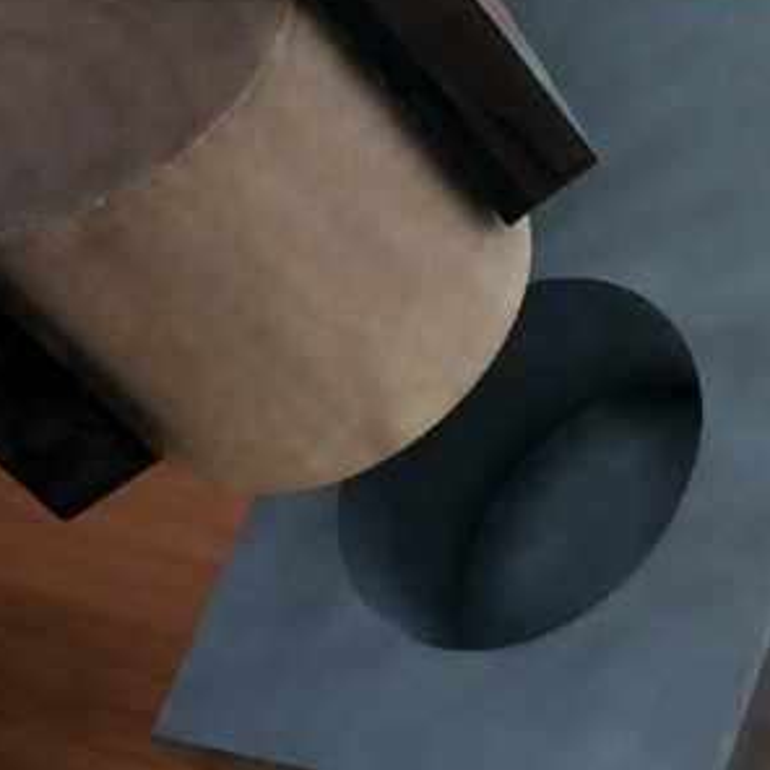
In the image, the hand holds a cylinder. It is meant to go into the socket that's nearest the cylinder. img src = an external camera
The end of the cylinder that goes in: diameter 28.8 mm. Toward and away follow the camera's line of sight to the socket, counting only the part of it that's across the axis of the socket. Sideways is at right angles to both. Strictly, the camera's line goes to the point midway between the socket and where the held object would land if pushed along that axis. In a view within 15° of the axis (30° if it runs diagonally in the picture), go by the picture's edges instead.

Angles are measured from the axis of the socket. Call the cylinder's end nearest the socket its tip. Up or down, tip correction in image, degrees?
Up 5°
